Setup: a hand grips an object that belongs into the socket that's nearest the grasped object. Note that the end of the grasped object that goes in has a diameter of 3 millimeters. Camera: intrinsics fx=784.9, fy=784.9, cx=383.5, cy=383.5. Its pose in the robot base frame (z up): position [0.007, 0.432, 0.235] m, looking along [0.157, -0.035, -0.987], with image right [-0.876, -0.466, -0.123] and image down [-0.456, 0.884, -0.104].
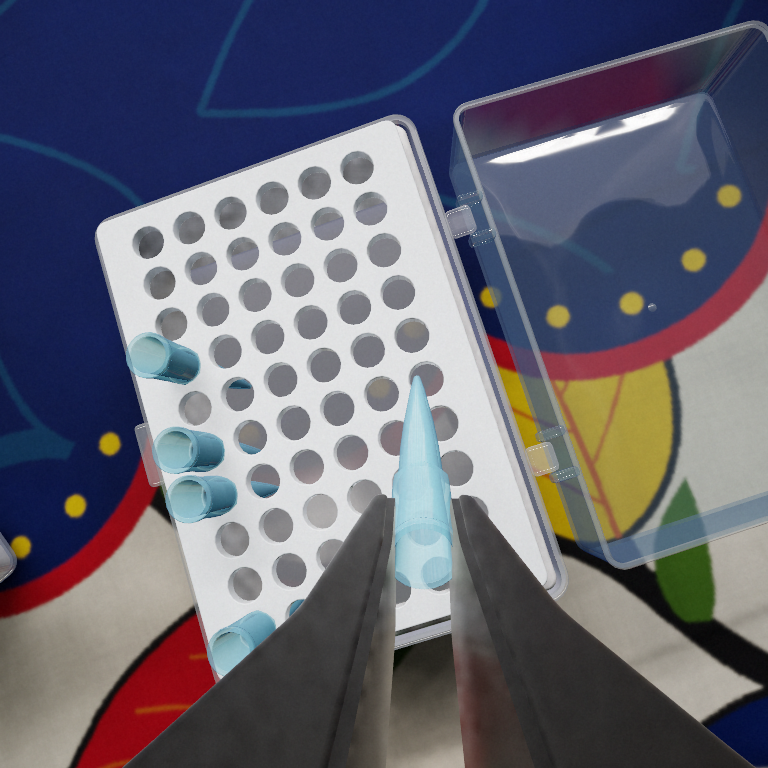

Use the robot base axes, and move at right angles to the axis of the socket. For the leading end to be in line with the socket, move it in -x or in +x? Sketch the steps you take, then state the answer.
Move right ≈ 1.3 mm, along [-0.88, -0.47, 0.00]
Move down in the image ≈ -0.9 mm, along [-0.47, 0.88, 0.00]
x: 1.3 × -0.88 + -0.9 × -0.47 = -0.7 mm
Final answer: -x
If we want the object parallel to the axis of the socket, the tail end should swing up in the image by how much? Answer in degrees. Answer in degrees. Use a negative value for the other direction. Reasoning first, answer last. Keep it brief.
Leading end at (417, 378)
50 mm back along its center line: (420, 482)
If it were straight, that would be at (389, 342)
The difference has a component of 138.2 px down in the image
At about 6.62 px/mm, that's 138.2 / 6.62 = 20.9 mm
Its tail end leans asin(20.9 / 50) = 25° that way, so its leading end points up in the image
Final answer: 25
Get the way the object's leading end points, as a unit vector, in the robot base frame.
[0.27, -0.33, -0.90]
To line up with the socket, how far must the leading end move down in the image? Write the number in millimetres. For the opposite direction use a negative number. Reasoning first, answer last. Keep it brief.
Leading end at (417, 378), socket at (426, 379)
Gap along the axis ≈ 9.3 mm
Pushed straight in, it lands at (420, 383)
Its miss has a component of 4.1 px down in the image
Scale that way ≈ 4.44 px/mm
Offset = 4.1 / 4.44 = 0.9 mm
Final answer: -0.9
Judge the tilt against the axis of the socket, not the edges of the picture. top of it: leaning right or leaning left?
right
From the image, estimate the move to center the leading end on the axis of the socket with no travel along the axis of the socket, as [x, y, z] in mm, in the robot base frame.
[-0.7, -1.4, 0.0]
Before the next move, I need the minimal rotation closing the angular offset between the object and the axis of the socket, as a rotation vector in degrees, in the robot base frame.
[19, 16, 0]
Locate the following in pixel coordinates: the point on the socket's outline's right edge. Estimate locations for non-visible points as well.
(444, 379)
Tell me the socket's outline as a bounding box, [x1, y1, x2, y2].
[408, 362, 443, 396]
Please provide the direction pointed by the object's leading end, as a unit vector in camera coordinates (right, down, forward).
[0.03, -0.32, 0.95]
